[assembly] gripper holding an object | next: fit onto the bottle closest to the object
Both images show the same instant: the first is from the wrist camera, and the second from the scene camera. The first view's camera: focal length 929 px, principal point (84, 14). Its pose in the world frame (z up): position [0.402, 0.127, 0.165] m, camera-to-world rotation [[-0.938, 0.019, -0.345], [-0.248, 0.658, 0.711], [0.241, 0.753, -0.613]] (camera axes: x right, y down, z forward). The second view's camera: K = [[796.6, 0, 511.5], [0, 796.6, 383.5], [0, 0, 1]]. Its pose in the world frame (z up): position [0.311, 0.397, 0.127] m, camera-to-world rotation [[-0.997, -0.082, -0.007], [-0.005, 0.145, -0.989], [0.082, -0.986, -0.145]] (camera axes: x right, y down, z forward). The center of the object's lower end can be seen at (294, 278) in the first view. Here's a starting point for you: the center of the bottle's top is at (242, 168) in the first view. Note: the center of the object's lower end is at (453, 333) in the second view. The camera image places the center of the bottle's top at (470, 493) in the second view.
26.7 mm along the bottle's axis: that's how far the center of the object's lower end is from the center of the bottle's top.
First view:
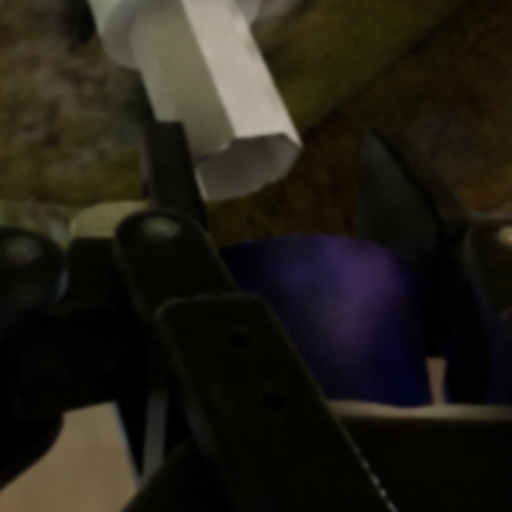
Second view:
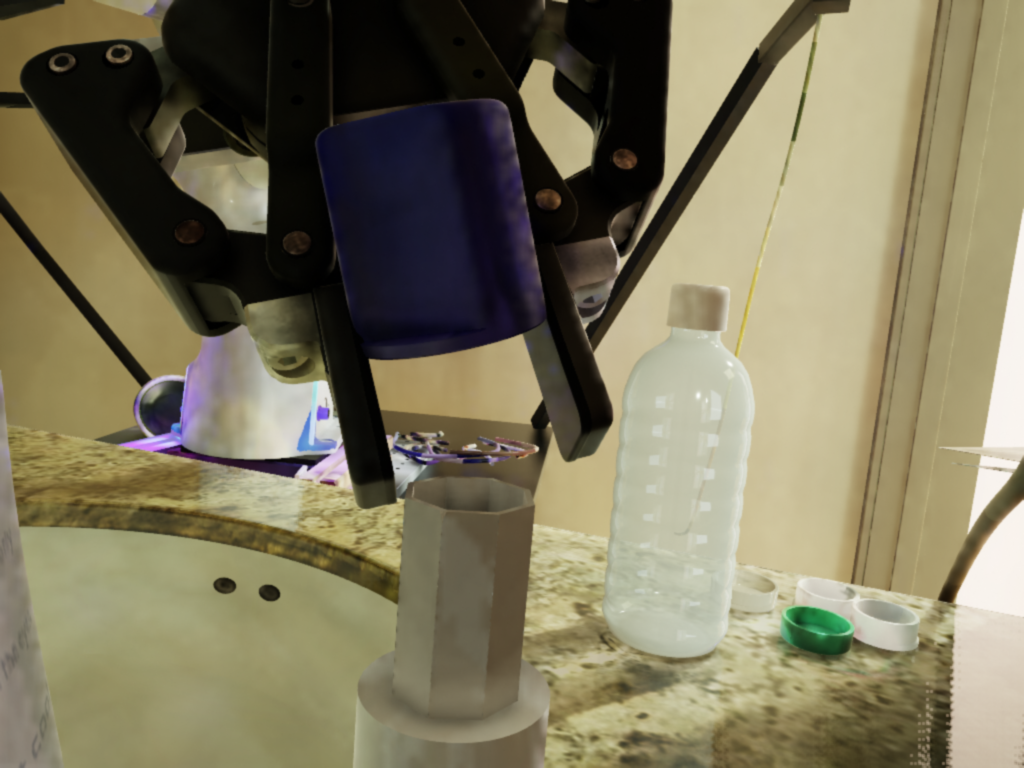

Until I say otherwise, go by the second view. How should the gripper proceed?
Tilt the object's tail end 15° right and 6° farther from the camera, pivoting on its leading end. Shift the object 5.1 mm right and 11.4 mm closer to the camera. Then guide it straight on.
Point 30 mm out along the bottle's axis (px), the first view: (304, 323)
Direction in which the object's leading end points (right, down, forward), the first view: [0.03, -0.80, 0.60]
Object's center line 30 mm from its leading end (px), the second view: (420, 167)
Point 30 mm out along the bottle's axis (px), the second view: (483, 322)
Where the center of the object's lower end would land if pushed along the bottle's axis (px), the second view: (443, 474)
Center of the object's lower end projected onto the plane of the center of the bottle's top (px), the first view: (236, 136)

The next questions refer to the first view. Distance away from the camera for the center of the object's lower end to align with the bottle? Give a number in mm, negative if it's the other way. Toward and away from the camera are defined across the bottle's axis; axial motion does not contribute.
12.4

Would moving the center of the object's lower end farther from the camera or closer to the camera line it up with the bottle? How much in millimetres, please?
Farther, 12.4 mm

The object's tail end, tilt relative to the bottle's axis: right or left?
Left
